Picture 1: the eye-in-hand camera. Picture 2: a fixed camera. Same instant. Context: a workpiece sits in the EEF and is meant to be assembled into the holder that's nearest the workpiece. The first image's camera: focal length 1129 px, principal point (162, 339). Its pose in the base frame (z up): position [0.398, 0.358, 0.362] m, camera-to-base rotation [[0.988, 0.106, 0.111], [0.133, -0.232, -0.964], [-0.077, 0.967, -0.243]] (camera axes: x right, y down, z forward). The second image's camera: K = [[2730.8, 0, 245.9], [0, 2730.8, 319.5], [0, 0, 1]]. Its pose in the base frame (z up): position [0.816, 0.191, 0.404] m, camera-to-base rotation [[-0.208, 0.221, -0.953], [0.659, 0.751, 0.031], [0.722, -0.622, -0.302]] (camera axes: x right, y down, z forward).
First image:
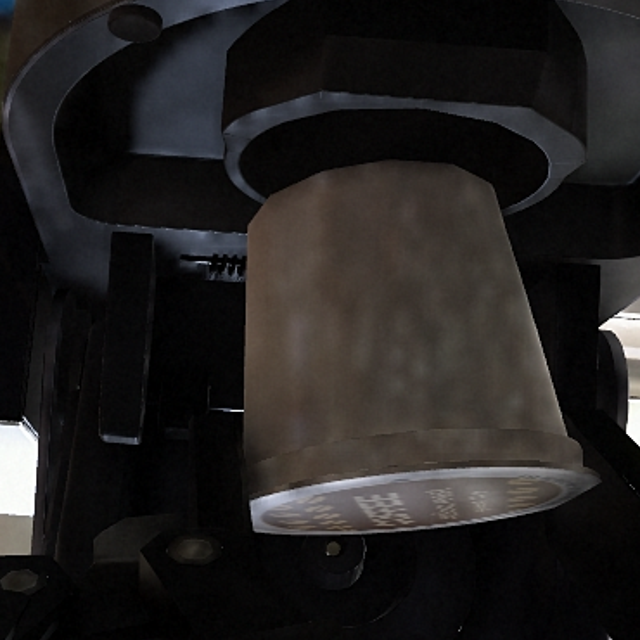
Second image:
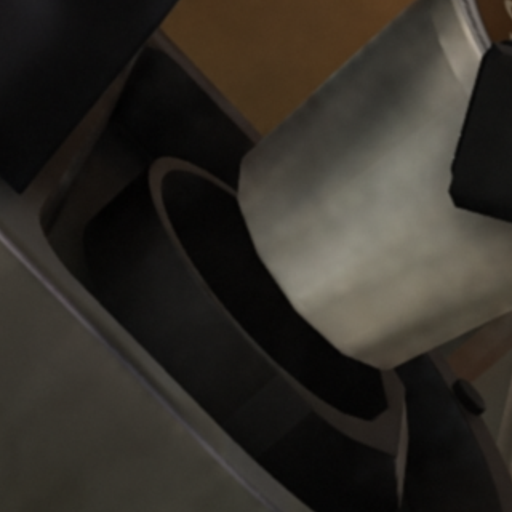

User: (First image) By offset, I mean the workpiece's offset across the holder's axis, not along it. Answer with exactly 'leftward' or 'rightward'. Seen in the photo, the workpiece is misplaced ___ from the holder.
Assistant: leftward
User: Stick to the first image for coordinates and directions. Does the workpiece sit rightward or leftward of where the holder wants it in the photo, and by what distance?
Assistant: Leftward, 2.7 mm
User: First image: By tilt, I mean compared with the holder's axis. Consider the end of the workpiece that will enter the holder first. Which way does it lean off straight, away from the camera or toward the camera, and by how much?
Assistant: Away from the camera, 2°
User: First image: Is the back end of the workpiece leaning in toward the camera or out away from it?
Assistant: toward
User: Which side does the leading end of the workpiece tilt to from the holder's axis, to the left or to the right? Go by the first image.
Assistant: Left
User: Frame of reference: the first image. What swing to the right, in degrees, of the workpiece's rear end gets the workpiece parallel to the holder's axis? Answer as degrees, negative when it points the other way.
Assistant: -9
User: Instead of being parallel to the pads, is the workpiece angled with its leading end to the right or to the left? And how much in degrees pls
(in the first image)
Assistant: 3° left
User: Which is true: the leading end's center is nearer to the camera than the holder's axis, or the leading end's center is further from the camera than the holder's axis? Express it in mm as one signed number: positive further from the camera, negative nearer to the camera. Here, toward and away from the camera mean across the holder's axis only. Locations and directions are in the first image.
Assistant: -1.8
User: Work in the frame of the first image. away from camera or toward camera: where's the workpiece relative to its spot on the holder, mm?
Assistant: toward camera, 1.8 mm
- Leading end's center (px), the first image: (370, 213)
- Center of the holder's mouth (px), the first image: (390, 171)
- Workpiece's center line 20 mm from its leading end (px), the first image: (386, 339)
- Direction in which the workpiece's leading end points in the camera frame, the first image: [-0.06, -0.95, 0.31]
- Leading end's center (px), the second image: (321, 262)
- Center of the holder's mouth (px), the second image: (274, 295)
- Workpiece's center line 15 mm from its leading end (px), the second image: (403, 204)
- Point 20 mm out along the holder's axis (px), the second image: (379, 205)
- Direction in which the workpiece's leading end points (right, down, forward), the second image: [-0.74, 0.52, 0.42]
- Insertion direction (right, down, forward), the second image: [-0.72, 0.62, 0.30]
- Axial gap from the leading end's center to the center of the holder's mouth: 7.6 mm
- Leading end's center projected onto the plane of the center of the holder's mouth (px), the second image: (282, 295)
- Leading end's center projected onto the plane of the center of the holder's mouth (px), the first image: (371, 166)
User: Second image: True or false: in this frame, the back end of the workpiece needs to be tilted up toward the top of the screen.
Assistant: True
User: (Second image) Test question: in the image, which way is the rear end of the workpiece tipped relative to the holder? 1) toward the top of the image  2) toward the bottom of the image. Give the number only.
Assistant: 2
